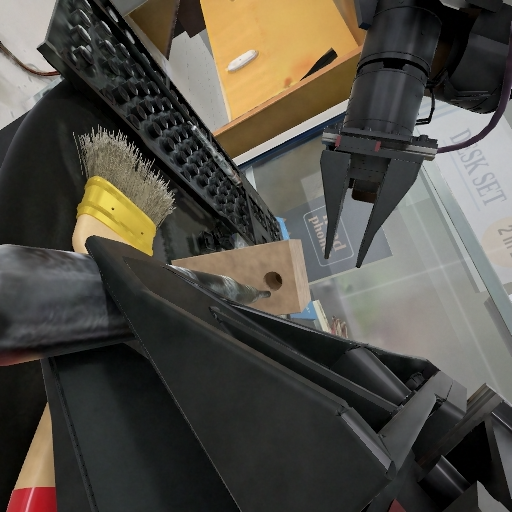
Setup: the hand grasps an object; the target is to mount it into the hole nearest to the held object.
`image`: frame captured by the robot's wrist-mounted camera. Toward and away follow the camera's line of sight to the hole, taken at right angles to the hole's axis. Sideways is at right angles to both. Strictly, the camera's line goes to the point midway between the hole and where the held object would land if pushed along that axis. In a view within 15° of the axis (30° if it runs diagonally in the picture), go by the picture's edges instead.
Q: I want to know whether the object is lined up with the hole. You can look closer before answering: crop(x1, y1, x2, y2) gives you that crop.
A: crop(210, 230, 310, 330)
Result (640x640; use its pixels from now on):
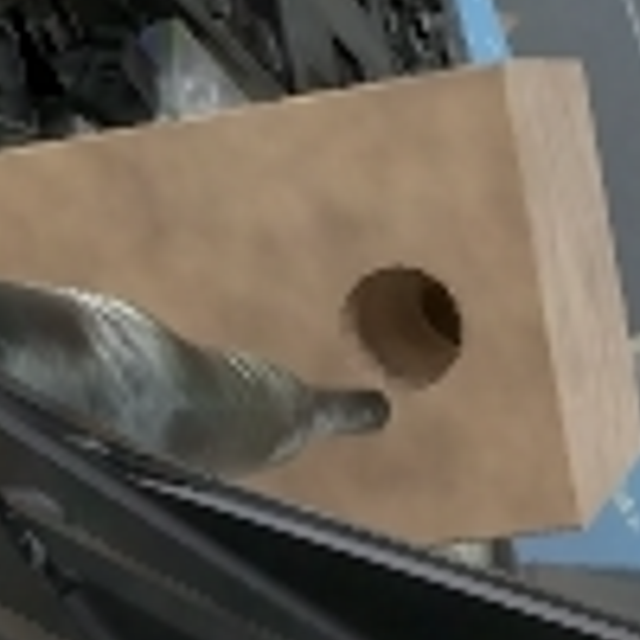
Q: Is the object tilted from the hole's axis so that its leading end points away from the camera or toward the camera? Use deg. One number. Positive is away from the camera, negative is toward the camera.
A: -3
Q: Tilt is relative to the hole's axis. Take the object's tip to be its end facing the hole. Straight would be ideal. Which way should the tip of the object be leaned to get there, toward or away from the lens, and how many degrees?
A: Away from the lens, 3°
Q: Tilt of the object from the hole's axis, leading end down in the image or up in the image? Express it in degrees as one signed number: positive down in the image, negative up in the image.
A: +10
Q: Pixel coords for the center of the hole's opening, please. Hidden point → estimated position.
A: [400, 329]
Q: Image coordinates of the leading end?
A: [369, 410]
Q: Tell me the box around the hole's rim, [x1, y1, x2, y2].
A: [339, 266, 462, 392]
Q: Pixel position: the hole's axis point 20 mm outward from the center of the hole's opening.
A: [346, 356]
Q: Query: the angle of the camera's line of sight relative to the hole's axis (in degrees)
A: 16
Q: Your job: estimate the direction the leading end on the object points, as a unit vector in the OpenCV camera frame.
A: [0.41, 0.09, 0.91]
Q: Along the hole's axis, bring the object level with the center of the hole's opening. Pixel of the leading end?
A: [406, 387]
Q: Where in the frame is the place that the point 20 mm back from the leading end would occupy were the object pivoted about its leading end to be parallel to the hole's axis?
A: [307, 448]
